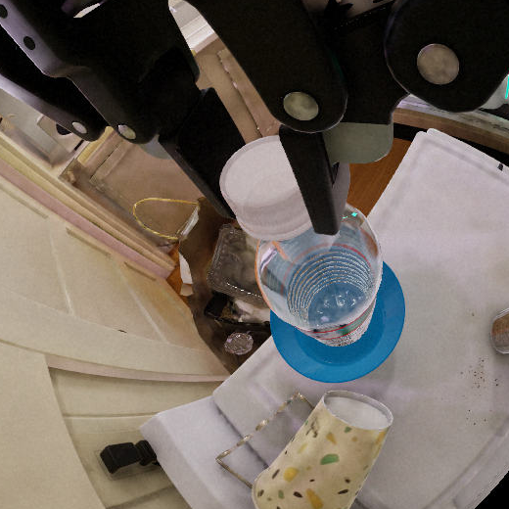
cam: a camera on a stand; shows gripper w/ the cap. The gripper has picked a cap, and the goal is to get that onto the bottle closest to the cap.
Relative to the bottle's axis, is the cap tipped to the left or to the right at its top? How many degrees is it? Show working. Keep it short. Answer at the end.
Leading end at [279, 200]
10 mm back along its center line: [269, 178]
If it were straight, that would be at [268, 180]
The difference has a component of 1.6 px to the right
At about 3.63 px/mm, that's 1.6 / 3.63 = 0.4 mm
Its top leans asin(0.4 / 10) = 2° that way, so its leading end points to the left
=> right, 2 degrees
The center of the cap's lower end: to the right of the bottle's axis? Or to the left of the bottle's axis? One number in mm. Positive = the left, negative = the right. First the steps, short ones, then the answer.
Leading end at [279, 200], bottle at [295, 209]
Gap along the axis ≈ 6.9 mm
Pushed straight on, it lands at [285, 212]
Its miss has a component of 9.5 px to the left
Scale that way ≈ 3.08 px/mm
Offset = 9.5 / 3.08 = 3.1 mm
=> 3.1
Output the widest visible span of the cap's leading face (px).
93 px
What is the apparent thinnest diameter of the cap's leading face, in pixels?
71 px
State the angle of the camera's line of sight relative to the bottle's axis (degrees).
35 degrees
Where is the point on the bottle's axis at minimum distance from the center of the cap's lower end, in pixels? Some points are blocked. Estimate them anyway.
[289, 197]
